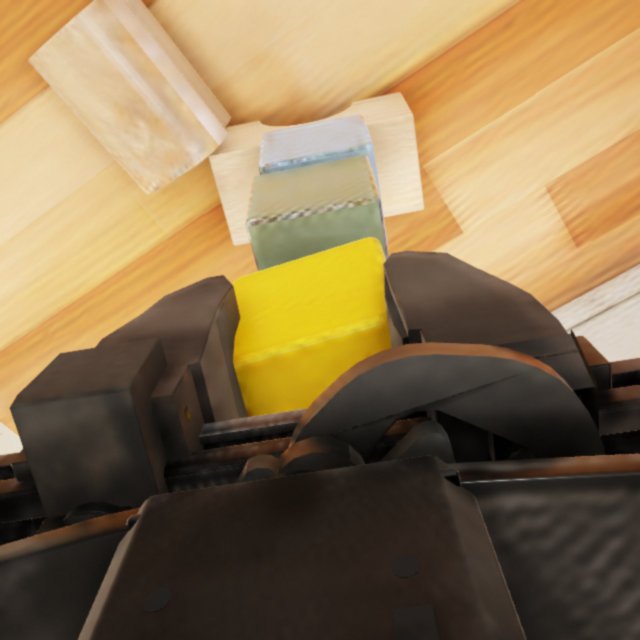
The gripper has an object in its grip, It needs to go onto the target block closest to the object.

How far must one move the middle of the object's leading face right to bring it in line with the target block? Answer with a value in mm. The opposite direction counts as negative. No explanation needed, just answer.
0.3
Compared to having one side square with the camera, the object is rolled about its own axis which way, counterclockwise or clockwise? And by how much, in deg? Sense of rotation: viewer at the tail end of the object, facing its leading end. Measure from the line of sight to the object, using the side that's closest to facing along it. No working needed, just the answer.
counterclockwise, 15°
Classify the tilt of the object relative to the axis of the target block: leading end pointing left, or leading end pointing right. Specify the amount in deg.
0°
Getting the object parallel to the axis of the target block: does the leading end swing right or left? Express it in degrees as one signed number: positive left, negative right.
0
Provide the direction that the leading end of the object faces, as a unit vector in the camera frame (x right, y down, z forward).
[-0.03, -0.52, 0.86]
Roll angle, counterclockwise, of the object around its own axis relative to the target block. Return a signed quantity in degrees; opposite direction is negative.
7
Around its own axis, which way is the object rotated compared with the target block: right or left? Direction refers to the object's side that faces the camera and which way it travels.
left
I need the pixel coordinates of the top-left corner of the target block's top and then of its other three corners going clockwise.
(243, 222), (380, 196), (398, 312), (273, 334)
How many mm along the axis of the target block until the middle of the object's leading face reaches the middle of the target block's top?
24.6 mm
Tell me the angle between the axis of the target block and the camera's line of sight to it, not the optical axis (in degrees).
27°
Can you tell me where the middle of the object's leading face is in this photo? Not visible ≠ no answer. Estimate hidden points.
(326, 319)
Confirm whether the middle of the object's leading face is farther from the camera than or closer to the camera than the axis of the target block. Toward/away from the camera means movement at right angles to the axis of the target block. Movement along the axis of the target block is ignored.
closer
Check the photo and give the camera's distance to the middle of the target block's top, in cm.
15.6 cm
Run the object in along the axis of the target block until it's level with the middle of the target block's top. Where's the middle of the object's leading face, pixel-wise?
(322, 262)
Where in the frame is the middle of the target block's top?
(324, 269)
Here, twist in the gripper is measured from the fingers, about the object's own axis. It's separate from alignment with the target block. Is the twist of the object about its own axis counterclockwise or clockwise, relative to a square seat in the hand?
counterclockwise
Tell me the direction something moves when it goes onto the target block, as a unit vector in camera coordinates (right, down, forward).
[-0.03, -0.52, 0.85]
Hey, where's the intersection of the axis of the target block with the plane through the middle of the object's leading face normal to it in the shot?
(329, 327)
